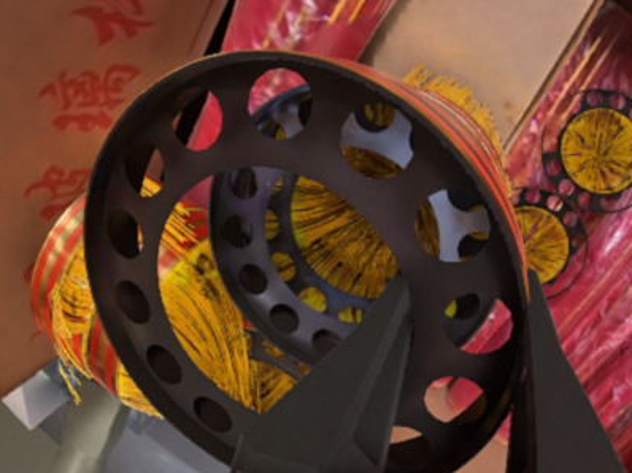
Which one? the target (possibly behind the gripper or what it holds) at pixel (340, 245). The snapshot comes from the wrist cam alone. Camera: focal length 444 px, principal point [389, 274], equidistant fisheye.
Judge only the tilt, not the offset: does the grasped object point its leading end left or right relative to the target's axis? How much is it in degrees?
0 degrees
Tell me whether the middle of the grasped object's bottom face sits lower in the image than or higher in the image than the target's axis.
Higher
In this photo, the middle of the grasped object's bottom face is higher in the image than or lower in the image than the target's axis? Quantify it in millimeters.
Higher, 5.4 mm
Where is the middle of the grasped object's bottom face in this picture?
[297, 286]
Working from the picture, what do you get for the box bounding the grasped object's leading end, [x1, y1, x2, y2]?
[134, 55, 525, 449]
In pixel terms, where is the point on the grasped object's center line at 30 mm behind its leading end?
[258, 324]
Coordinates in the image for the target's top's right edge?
[507, 260]
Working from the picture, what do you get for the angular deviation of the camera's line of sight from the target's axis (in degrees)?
28 degrees
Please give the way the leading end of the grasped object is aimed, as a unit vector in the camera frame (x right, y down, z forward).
[0.24, -0.39, 0.89]
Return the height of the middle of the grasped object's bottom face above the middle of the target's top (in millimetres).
62.2 mm
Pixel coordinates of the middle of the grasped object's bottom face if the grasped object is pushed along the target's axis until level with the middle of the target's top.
[350, 236]
